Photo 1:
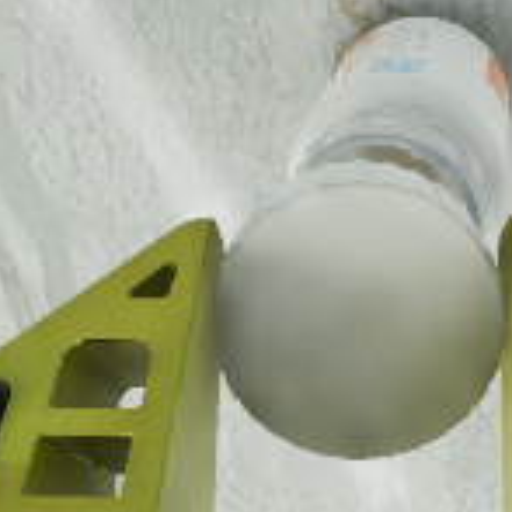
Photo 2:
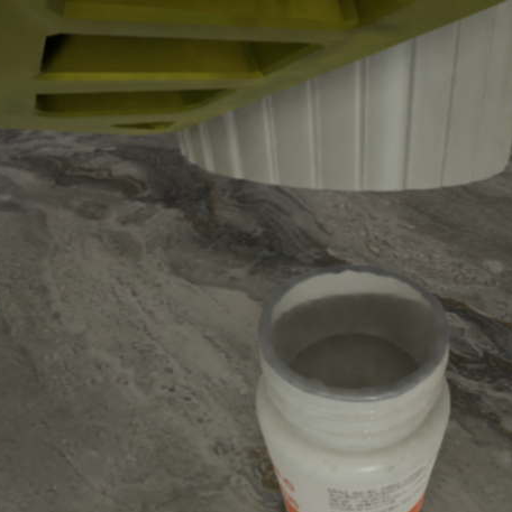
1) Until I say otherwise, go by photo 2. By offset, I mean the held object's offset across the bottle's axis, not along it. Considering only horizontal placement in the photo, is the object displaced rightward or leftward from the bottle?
It's displaced leftward.
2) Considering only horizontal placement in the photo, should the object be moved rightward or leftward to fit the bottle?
It should be moved rightward.
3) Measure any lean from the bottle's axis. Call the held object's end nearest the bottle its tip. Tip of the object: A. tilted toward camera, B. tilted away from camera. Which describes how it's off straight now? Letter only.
A
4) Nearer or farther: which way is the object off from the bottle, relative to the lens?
Farther
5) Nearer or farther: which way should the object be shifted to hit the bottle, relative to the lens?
Nearer
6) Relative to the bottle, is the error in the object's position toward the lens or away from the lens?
Away from the lens
